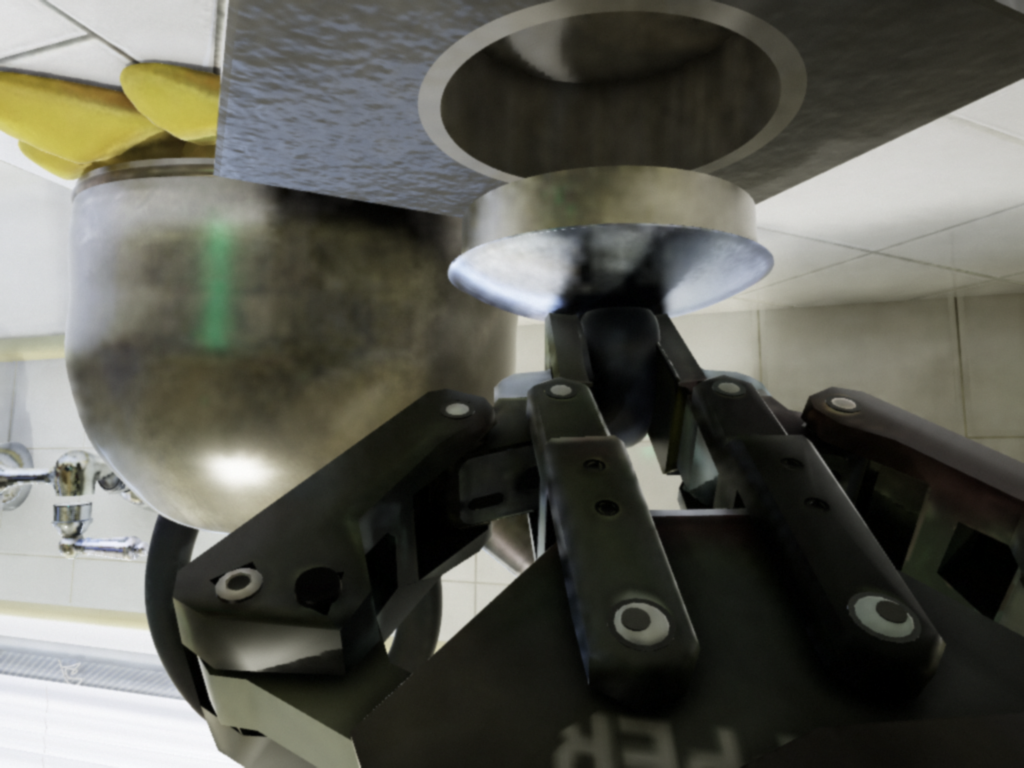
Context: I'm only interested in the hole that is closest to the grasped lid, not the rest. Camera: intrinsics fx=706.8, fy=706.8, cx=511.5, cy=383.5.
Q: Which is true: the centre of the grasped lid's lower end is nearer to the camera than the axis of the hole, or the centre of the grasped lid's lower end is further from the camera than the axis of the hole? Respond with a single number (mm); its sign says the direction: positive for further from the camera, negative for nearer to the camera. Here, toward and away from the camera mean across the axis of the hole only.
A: 9

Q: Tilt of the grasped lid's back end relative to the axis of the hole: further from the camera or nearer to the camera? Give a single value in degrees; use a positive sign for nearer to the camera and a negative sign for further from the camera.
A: -1

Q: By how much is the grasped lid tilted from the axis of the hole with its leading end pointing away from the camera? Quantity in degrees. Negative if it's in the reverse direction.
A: -1
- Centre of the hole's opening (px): (605, 118)
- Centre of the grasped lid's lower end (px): (604, 225)
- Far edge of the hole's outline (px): (605, 185)
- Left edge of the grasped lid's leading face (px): (464, 230)
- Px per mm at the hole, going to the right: 4.4
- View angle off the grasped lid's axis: 71 degrees
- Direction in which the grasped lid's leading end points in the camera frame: [0.00, -0.99, 0.11]
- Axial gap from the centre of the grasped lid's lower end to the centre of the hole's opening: 22 mm
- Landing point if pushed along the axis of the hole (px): (604, 136)
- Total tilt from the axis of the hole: 1 degree
